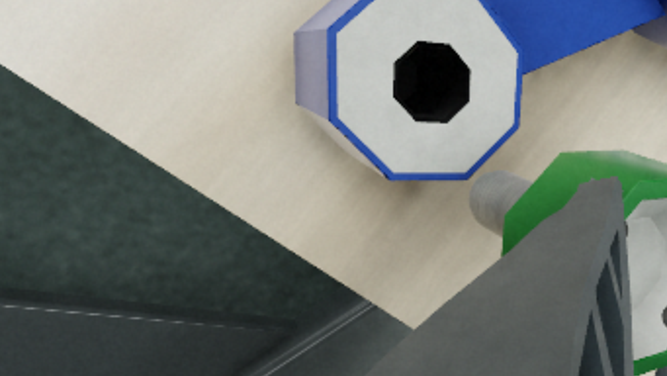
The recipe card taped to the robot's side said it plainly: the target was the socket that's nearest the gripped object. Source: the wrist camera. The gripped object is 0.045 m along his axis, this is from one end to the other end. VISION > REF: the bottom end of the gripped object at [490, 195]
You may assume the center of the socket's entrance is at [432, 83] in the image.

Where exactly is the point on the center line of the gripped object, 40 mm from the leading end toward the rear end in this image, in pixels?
[632, 270]
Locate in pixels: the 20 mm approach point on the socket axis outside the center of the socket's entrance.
[473, 89]
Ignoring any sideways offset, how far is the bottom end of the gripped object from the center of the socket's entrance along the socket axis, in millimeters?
5.8 mm
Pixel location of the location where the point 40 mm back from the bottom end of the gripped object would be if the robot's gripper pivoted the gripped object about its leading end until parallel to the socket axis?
[603, 251]
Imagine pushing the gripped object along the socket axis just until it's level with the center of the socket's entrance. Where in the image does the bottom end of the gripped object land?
[478, 190]
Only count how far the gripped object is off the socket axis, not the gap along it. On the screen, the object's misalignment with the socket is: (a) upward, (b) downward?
(b) downward
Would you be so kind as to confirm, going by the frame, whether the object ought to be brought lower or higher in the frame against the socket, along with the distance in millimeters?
Higher, 16.3 mm
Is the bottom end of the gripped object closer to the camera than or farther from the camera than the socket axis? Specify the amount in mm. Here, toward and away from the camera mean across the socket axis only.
Farther, 15.2 mm
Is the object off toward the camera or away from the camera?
away from the camera
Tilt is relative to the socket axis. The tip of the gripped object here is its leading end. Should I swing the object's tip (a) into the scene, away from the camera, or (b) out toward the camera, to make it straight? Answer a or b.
a
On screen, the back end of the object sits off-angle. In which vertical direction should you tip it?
Up
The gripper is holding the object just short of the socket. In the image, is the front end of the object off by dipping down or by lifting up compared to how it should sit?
up
